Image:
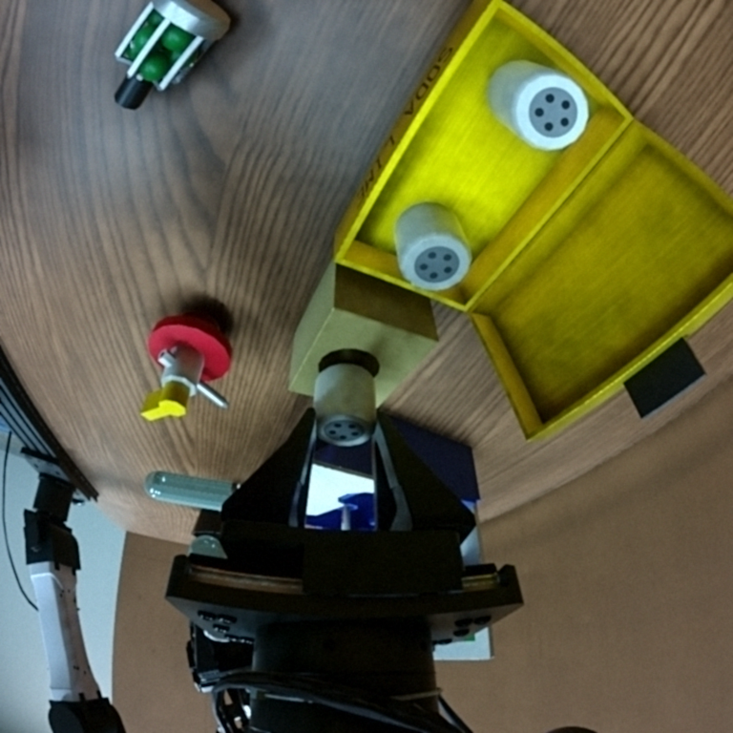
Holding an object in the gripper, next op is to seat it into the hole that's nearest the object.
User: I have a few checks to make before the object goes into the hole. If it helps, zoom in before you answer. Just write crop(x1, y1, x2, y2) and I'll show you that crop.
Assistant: crop(270, 330, 410, 470)
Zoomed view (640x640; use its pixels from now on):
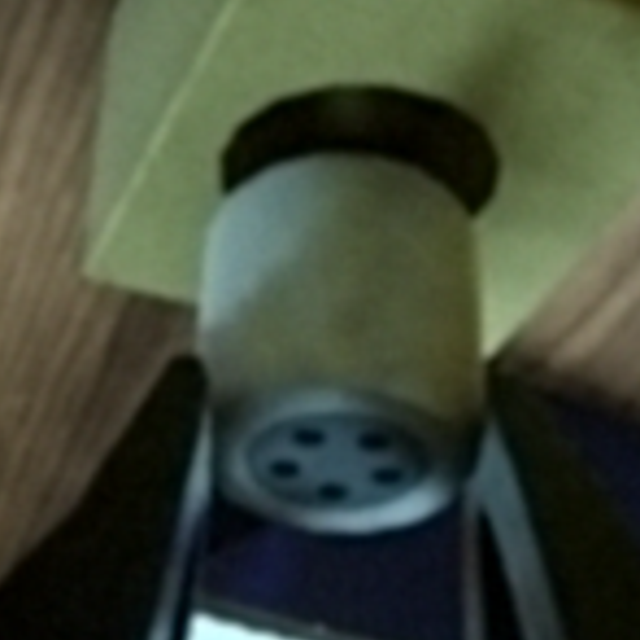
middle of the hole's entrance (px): x=359, y=175
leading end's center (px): x=344, y=235
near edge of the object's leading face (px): x=344, y=145
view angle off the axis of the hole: 53°
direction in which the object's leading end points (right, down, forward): [-0.01, -0.74, 0.67]
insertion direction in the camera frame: [-0.03, -0.79, 0.61]
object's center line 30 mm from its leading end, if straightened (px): x=344, y=476
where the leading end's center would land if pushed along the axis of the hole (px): x=344, y=213
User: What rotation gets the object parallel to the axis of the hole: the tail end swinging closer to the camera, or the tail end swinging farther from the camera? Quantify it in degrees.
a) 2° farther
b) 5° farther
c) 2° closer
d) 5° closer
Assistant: b
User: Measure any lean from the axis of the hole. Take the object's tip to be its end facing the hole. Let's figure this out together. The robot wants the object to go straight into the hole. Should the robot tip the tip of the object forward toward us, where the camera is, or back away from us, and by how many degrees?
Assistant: Forward toward us, 5 degrees.
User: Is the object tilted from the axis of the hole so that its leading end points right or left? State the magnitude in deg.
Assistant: right, 1°
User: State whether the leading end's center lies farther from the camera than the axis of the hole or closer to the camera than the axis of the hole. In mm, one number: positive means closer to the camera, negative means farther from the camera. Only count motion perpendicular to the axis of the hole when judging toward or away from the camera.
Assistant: -7
